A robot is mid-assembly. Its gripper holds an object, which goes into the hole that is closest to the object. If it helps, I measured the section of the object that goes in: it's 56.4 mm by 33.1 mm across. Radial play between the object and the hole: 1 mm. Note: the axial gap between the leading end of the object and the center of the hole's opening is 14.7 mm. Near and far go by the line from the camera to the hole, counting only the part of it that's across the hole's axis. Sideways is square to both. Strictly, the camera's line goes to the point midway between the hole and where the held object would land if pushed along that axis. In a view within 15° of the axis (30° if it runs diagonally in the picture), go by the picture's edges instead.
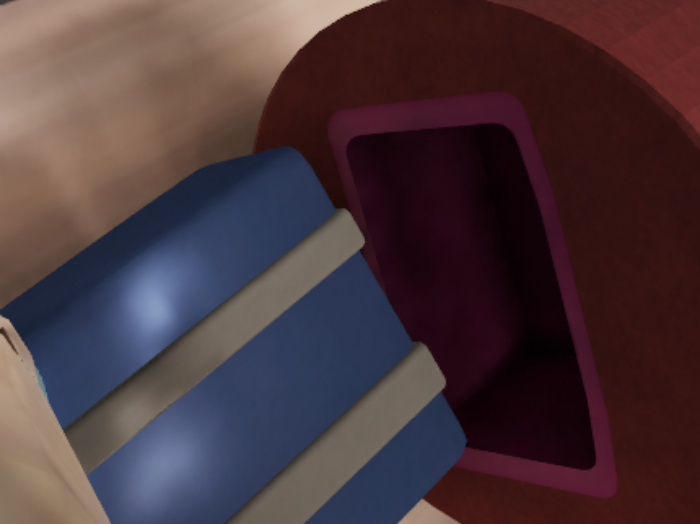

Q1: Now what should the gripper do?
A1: Swing the object's tail end 5° up in the image and 12° towards the camera, pivoting on its leading end. Turn it 9° clockwise, as seen from its tail end. Shift the object 12 mm down in the image and 8 mm towards the camera. Then slide it straight in.
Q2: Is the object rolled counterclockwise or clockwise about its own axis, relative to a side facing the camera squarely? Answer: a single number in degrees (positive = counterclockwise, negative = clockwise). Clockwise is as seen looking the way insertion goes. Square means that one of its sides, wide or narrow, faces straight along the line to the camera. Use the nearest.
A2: -21
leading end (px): (338, 296)
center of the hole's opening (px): (468, 299)
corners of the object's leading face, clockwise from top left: (206, 162), (308, 136), (485, 444), (362, 422)
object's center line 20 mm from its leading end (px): (250, 371)
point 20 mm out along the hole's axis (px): (392, 356)
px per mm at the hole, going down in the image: 6.3
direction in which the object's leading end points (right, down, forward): [0.72, -0.53, 0.45]
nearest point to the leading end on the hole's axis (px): (413, 340)
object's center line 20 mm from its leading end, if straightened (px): (252, 353)
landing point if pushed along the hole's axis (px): (394, 258)
